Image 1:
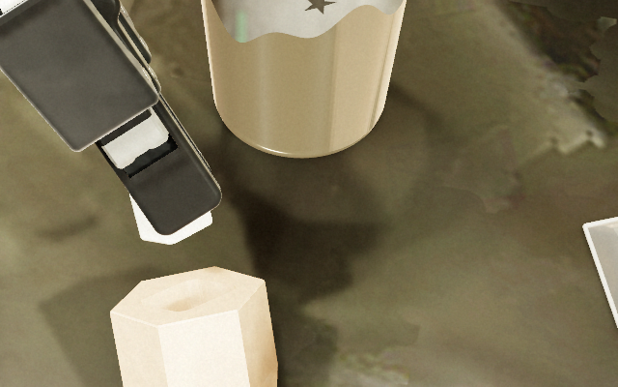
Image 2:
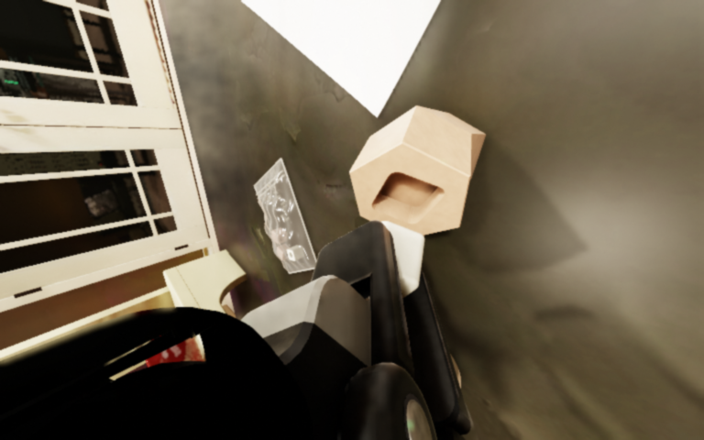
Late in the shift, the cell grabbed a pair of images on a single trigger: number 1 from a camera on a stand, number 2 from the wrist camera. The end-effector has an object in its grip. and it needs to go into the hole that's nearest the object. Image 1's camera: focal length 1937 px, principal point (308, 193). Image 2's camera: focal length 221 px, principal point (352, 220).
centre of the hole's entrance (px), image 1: (187, 294)
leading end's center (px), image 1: (177, 231)
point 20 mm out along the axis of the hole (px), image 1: (176, 231)
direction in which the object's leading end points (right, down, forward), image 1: [0.20, 0.91, 0.37]
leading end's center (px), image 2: (392, 241)
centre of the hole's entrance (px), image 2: (404, 200)
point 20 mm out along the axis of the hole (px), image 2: (392, 241)
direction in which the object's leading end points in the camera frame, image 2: [0.32, -0.66, 0.68]
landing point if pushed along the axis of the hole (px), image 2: (404, 200)
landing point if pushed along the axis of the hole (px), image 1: (187, 295)
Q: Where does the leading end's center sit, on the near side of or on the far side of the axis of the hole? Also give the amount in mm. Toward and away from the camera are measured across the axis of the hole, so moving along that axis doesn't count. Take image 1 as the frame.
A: 0.1 mm to the near side
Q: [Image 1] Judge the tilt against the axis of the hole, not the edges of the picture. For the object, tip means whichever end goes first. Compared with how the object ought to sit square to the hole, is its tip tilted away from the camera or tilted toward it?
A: Away from the camera
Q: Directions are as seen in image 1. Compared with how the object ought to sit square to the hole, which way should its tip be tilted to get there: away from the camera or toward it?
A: Toward it
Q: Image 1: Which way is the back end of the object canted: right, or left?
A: It's canted left.
